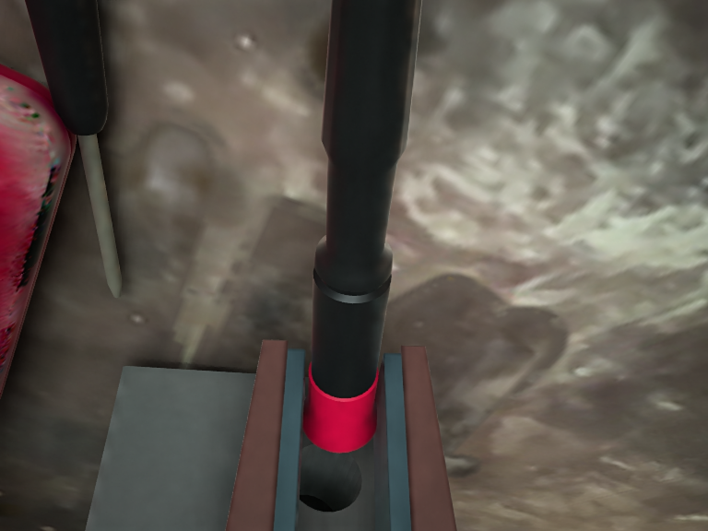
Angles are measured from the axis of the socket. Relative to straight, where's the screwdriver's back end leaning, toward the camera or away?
It's leaning toward the camera.
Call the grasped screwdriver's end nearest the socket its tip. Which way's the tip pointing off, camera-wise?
Away from the camera.
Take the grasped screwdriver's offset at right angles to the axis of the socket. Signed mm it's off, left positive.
1.5 mm
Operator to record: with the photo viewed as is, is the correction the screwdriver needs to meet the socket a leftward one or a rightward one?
Rightward
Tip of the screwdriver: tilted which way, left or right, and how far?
8° to the right
